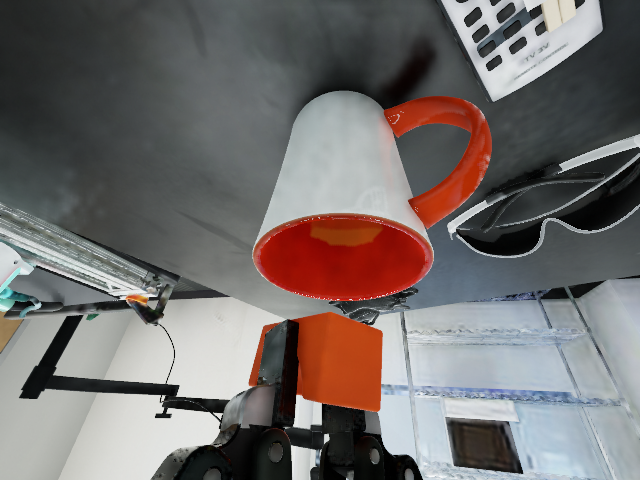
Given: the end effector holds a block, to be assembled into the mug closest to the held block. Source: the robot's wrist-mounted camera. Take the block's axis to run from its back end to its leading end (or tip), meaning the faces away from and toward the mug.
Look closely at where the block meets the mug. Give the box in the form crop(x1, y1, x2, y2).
crop(130, 160, 450, 480)
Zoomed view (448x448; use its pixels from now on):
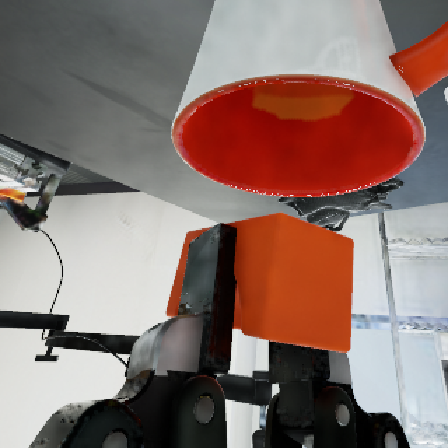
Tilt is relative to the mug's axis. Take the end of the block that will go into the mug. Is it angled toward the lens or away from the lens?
Toward the lens
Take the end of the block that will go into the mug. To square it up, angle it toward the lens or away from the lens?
Away from the lens
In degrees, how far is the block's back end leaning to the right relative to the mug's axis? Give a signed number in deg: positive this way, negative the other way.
-6
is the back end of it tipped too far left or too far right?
left
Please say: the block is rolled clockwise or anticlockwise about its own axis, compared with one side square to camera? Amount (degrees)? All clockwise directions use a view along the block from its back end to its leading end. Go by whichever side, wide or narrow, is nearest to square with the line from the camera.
33 deg clockwise
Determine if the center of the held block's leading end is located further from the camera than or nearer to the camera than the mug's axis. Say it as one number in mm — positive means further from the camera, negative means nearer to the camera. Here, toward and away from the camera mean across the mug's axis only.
+9.0
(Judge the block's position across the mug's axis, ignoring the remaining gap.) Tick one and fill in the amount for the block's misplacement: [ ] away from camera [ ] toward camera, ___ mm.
Away from camera, 9.0 mm
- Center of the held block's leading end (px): x=260, y=233
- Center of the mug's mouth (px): x=294, y=154
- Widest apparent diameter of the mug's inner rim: 234 px
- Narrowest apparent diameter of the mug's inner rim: 111 px
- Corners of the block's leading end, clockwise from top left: x=185, y=230, x=280, y=210, x=356, y=238, x=247, y=248
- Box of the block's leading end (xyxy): [185, 210, 356, 248]
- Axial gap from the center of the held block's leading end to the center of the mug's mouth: 26.8 mm
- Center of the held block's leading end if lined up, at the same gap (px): x=294, y=227
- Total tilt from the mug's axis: 7 deg
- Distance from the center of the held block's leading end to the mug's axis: 14.7 mm
